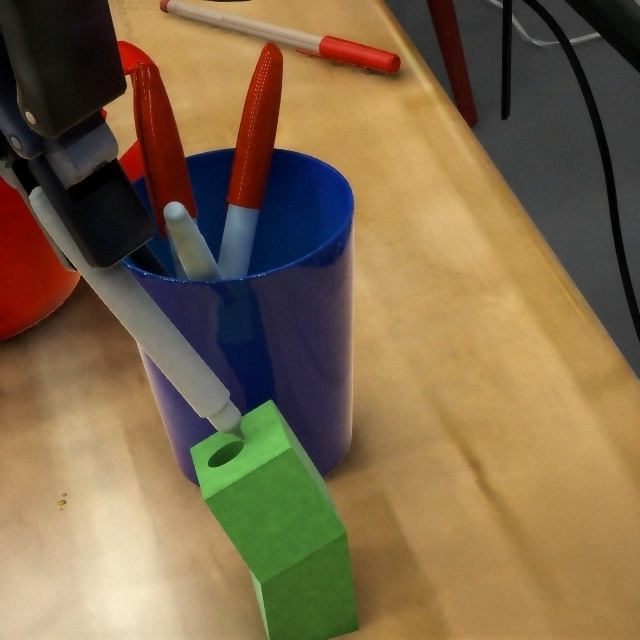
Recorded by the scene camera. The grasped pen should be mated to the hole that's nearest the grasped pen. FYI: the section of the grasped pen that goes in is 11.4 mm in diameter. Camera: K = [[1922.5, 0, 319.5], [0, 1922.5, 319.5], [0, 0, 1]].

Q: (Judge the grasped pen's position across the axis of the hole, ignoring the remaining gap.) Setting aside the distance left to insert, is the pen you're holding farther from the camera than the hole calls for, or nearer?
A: Farther
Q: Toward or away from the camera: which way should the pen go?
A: Toward the camera
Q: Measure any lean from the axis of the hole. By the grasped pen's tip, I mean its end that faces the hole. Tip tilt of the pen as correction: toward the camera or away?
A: As correction, the tip should be tilted 3.6° toward the camera.
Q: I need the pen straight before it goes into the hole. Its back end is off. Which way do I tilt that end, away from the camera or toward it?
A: Away from the camera.
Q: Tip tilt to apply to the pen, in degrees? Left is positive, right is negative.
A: +5.7°
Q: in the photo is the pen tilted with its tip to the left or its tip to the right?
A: right
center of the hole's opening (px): (225, 454)
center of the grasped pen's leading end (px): (243, 439)
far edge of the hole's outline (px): (221, 447)
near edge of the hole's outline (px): (230, 460)
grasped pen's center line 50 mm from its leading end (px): (144, 318)
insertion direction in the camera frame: [0.50, 0.80, 0.34]
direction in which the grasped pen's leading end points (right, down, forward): [0.56, 0.72, 0.40]
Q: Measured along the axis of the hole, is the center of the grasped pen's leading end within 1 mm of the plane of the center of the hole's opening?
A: yes
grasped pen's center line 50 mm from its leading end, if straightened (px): (156, 305)
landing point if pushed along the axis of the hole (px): (244, 439)
